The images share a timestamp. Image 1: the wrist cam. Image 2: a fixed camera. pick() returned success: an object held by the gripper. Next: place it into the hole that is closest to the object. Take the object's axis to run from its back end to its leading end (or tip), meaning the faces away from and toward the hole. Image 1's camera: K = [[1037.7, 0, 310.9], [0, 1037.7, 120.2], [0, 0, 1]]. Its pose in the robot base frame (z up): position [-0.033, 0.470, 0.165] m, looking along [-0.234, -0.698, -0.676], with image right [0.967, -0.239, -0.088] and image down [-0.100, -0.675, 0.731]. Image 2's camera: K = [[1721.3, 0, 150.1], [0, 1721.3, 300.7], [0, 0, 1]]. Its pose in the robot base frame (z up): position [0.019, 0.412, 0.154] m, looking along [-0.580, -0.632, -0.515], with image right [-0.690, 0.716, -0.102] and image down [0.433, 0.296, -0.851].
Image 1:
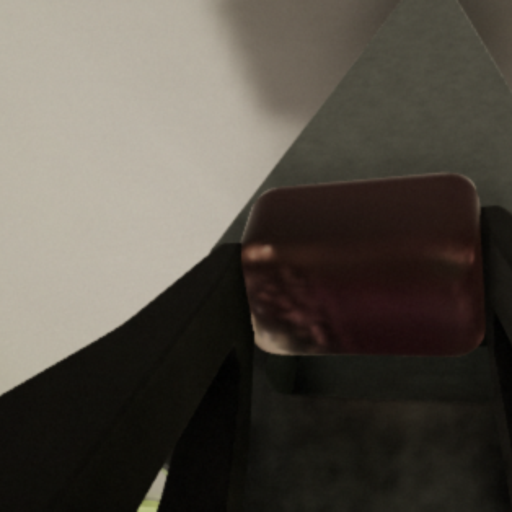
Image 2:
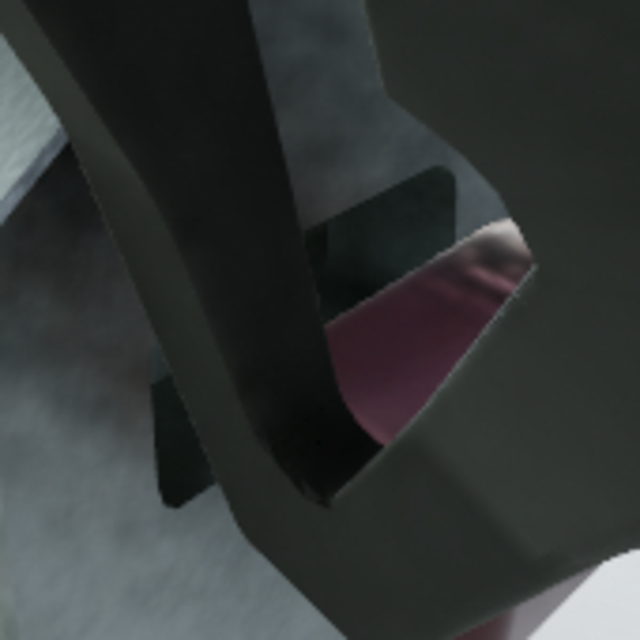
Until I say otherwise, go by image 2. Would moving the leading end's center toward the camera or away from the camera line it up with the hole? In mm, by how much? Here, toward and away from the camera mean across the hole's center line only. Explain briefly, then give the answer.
Image 2: leading end at x=368, y=353, hole at x=317, y=322
Image 1: leading end at x=372, y=323, hole at x=384, y=348
Let g be the gap along the axis, d the offset away from image 2's camera, and s the offset downward in image 2
s ≈ 0.7 mm
In image 2 it looks 4.3 mm out along the axis: 0.83 g + 0.56 d = 4.3
In image 1 it looks -0.4 mm across the axis (right is positive): -0.5 d + 0.86 s = -0.4
Solving: g = 3.8 mm, d = 2.0 mm
=> toward, 2.0 mm
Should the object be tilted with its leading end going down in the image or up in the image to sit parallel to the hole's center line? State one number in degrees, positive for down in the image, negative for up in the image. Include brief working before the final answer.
Leading end at x=368, y=353
10 mm back along its center line: x=484, y=417
If it were straight, that would be at x=485, y=399
The difference has a component of 17.1 px down in the image
At about 14.54 px/mm, that's 17.1 / 14.54 = 1.2 mm
Its back end leans asin(1.2 / 10) = 7° that way, so its leading end points up in the image
=> 7
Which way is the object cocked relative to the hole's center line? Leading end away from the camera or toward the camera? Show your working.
Leading end at x=368, y=353
10 mm back along its center line: x=484, y=417
If it were straight, that would be at x=485, y=399
The difference has a component of 7.9 px away from the camera
At about 6.9 px/mm, that's 7.9 / 6.9 = 1.1 mm
Its back end leans asin(1.1 / 10) = 6° that way, so its leading end points toward the camera
=> toward
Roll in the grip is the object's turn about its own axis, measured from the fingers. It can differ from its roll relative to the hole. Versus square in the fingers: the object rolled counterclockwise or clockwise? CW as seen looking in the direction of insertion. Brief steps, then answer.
Across its leading end, its midline runs from x=355, y=430 to x=382, y=270
Square in the fingers, that would run from x=365, y=422 to x=372, y=278
So it's rolled about 9° clockwise
=> clockwise
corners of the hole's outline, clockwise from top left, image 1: x=280, y=299, x=508, y=299, x=504, y=404, x=260, y=397
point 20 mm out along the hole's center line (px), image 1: x=355, y=267
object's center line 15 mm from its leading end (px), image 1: x=349, y=247
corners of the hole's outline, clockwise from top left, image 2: x=146, y=313, x=458, y=144, x=452, y=329, x=159, y=521
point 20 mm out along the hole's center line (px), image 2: x=555, y=415
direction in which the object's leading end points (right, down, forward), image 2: [-0.73, -0.43, 0.53]
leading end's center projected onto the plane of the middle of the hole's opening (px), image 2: x=328, y=337
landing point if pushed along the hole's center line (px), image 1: x=377, y=337
